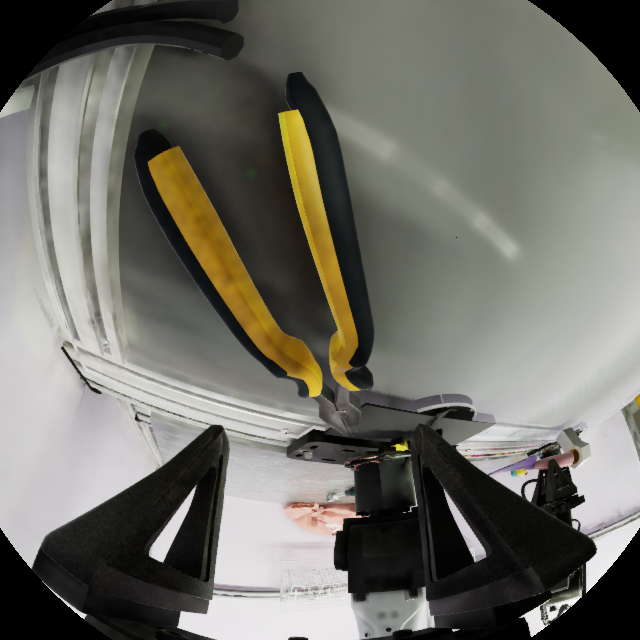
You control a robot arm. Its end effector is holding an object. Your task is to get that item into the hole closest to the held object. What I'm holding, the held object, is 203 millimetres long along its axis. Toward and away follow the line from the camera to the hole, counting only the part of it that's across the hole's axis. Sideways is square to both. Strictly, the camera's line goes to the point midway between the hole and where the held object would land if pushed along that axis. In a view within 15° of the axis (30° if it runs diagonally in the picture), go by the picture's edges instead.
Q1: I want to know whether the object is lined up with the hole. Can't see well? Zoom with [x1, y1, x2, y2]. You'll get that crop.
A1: [480, 390, 580, 490]
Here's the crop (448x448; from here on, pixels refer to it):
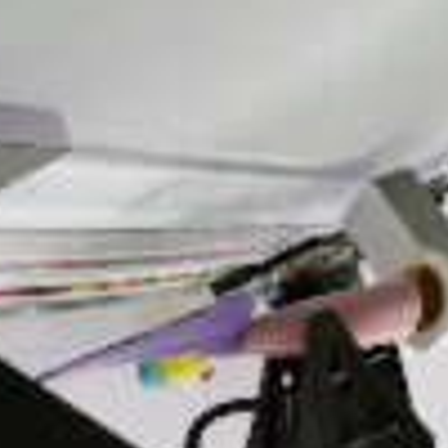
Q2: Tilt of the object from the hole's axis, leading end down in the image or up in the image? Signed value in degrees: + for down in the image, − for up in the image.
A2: 7
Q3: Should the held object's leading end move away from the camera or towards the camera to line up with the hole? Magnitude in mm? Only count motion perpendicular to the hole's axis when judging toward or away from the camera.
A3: Unclear from this view: probably between 7.0 mm towards and 5.0 mm away. I'd look again from closer, or from another side.
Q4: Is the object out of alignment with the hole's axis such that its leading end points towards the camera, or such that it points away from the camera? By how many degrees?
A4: 9° towards
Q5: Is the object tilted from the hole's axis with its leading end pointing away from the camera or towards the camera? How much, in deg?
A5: 9° towards
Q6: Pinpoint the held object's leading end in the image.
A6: (402, 307)
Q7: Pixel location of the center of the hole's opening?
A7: (419, 298)
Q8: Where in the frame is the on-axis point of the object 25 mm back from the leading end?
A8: (365, 317)
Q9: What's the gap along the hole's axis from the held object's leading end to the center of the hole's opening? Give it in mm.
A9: Can't tell exactly from this far: probably 0 to 62 mm. A closer look would settle it.
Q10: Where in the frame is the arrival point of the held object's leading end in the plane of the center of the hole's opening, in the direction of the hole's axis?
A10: (419, 298)
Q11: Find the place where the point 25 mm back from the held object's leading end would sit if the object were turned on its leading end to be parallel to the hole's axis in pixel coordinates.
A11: (373, 321)
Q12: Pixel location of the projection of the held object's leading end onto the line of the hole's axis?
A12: (402, 307)
